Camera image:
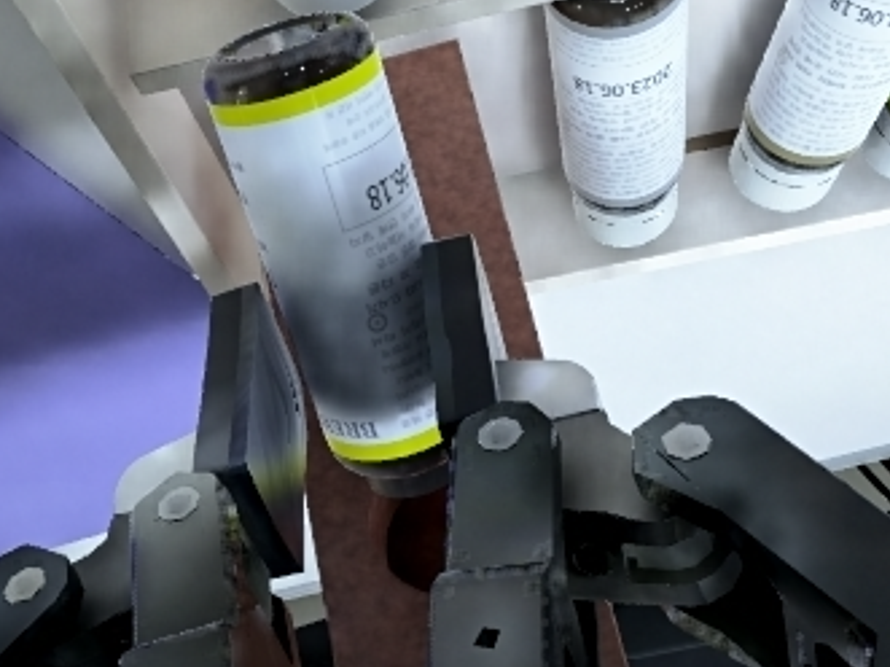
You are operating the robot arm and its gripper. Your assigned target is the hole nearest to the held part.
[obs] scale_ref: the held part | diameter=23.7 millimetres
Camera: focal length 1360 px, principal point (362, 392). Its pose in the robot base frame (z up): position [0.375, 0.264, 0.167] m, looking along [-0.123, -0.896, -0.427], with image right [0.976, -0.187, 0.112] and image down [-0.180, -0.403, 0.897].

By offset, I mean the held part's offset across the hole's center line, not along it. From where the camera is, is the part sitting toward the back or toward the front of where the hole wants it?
back

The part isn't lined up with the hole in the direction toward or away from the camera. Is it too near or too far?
Too far

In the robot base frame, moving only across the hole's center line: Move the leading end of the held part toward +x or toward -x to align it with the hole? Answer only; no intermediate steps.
+x

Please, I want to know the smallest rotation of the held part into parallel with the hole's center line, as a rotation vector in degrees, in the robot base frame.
[36, 0, -4]

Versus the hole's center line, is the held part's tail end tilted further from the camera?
yes

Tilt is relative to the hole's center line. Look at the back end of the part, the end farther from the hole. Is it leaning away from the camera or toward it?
Away

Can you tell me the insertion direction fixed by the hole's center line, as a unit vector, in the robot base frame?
[0.00, -1.00, 0.00]

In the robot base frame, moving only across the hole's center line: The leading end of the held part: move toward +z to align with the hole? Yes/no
yes

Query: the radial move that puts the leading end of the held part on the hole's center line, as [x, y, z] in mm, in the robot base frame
[3.3, 0.0, 5.3]

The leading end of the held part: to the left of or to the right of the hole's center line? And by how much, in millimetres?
left, 2.0 mm

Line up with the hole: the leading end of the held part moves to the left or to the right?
right

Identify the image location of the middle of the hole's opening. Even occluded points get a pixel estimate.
(451, 514)

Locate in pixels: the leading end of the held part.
(418, 467)

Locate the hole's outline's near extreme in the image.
(482, 588)

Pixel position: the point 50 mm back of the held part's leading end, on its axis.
(322, 170)

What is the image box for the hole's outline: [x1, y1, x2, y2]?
[369, 437, 534, 595]

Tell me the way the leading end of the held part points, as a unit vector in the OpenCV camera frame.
[0.28, 0.84, 0.46]

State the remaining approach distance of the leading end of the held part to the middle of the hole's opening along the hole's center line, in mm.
8.7 mm

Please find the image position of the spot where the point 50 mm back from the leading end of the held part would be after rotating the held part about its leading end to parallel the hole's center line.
(356, 321)

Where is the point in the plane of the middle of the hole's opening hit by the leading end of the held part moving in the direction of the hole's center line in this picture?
(426, 486)

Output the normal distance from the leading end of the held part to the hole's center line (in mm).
6.2 mm
